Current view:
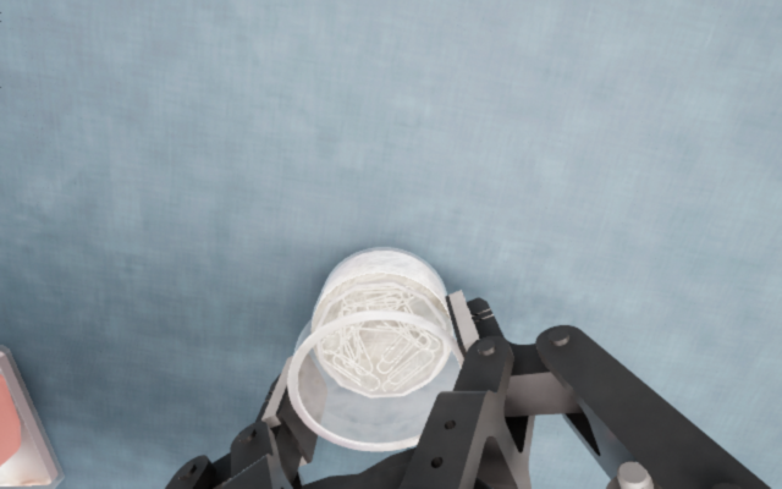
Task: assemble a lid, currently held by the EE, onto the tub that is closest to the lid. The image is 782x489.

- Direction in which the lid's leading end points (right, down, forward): [-0.04, -0.42, 0.91]
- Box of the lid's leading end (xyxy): [294, 291, 463, 424]
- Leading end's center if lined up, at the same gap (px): (379, 371)
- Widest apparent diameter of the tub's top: 134 px
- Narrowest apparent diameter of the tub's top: 115 px

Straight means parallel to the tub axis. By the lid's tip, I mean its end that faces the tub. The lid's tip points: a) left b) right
a

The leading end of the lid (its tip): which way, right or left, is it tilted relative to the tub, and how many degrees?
Left, 4°
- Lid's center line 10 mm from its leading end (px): (380, 384)
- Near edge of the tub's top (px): (386, 282)
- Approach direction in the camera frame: [0.02, -0.32, 0.95]
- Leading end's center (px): (379, 363)
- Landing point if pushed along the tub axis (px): (382, 336)
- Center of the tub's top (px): (381, 343)

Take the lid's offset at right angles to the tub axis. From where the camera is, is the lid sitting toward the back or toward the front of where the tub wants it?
front

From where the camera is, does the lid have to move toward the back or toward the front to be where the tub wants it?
back

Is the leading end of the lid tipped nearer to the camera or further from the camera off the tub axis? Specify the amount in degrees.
Nearer, 6 deg
